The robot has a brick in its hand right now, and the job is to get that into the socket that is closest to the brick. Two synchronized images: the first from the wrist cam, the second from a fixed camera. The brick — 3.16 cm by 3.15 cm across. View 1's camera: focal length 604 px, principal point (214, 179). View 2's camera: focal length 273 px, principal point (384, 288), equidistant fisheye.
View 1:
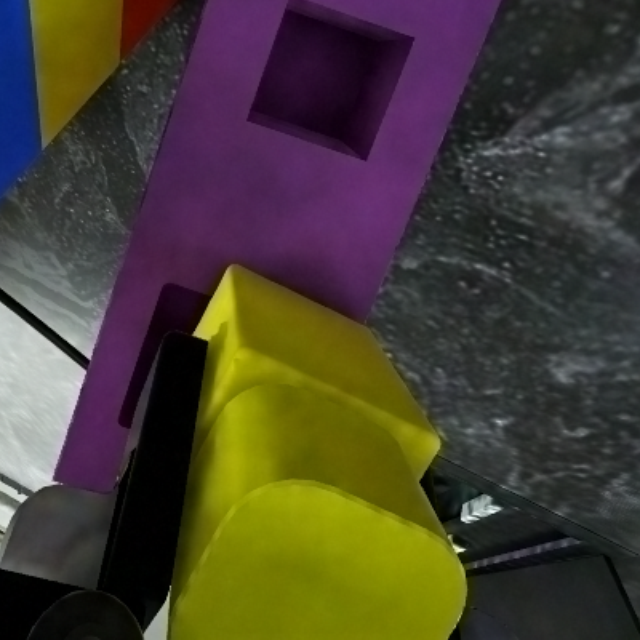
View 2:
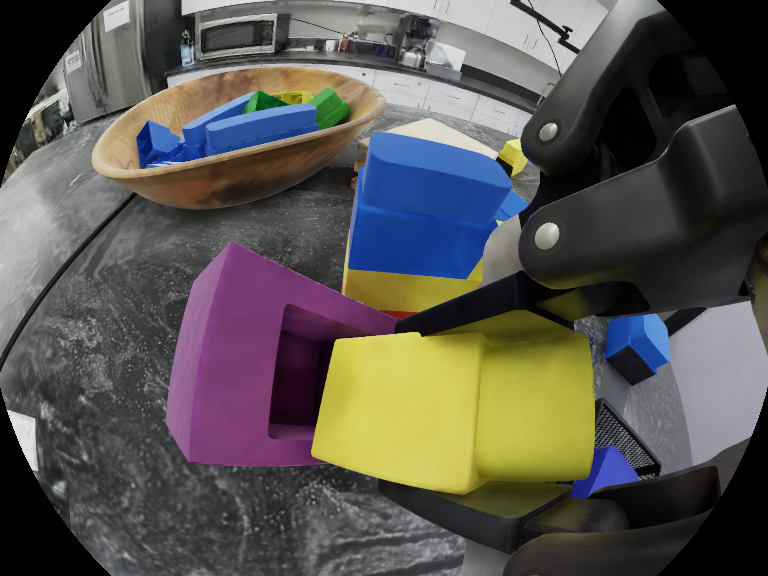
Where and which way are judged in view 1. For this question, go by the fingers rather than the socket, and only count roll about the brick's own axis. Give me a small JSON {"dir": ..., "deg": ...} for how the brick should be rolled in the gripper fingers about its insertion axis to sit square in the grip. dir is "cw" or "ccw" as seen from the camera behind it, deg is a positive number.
{"dir": "ccw", "deg": 6}
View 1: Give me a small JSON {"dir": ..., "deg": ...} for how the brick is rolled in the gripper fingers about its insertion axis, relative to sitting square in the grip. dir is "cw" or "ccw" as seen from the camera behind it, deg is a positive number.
{"dir": "cw", "deg": 6}
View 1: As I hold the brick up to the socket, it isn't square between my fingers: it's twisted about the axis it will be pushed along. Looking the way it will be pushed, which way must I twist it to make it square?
Counterclockwise
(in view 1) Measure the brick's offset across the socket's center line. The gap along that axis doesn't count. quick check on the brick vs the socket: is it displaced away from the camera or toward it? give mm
toward the camera, 6.2 mm
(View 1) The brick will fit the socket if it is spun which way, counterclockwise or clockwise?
counterclockwise
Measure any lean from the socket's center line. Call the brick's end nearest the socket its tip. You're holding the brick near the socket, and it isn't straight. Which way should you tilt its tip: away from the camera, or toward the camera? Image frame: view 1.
toward
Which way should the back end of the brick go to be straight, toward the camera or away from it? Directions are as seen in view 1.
Away from the camera, by 2°.
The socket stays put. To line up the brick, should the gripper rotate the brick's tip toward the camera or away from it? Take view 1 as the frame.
Rotate the tip 2° toward the camera.
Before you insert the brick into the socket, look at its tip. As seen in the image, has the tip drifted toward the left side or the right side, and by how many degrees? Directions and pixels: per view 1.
The left side, 2 degrees
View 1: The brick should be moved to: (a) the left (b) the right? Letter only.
a
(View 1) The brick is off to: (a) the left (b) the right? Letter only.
b
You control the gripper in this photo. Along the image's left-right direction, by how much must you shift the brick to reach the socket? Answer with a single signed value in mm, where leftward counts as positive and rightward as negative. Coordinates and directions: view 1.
+9.9 mm
